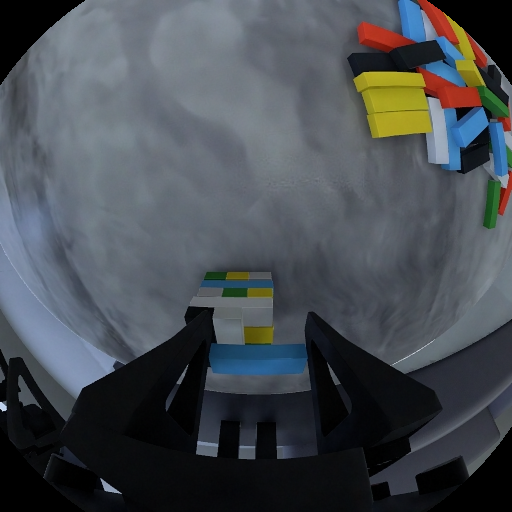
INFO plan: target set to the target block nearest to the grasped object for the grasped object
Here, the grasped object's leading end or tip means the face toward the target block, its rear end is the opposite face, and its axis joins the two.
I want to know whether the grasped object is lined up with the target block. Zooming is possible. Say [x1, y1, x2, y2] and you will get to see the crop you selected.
[220, 260, 350, 390]
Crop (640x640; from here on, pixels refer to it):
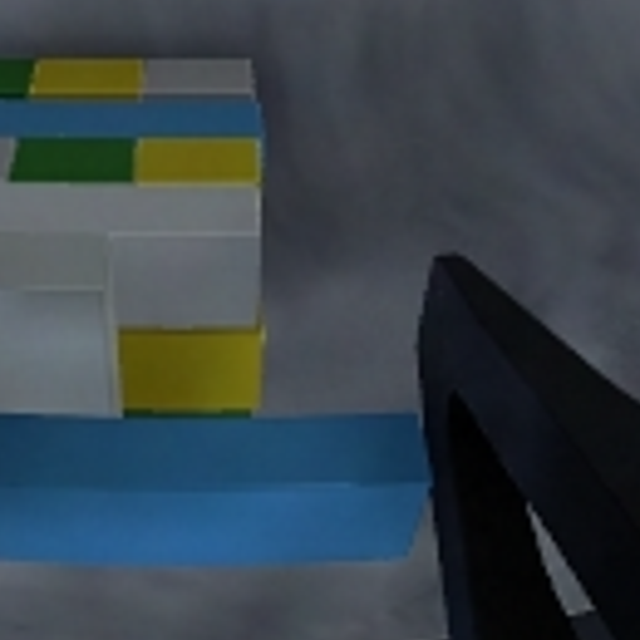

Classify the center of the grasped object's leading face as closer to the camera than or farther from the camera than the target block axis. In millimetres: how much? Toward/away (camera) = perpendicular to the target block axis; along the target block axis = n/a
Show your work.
Leading end at (187, 458), target block at (190, 374)
Gap along the axis ≈ 20.5 mm
Pushed straight on, it lands at (188, 333)
Its miss has a component of 41.3 px closer to the camera
Scale that way ≈ 5.07 px/mm
Offset = 41.3 / 5.07 = 8.1 mm
=> 8.1 mm closer

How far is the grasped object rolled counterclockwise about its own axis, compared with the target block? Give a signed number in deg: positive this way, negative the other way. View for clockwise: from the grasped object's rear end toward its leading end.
-2

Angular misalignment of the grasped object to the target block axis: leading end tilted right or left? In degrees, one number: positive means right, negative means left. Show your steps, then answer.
Leading end at (187, 458)
10 mm back along its center line: (187, 529)
If it were straight, that would be at (186, 529)
The difference has a component of 1.1 px right
At about 9.3 px/mm, that's 1.1 / 9.3 = 0.1 mm
Its rear end leans asin(0.1 / 10) = 1° that way, so its leading end points left
=> -1

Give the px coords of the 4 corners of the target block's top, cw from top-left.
(114, 332), (265, 330), (262, 412), (121, 413)

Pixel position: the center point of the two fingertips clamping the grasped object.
(190, 298)

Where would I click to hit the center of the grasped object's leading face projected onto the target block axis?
(190, 498)
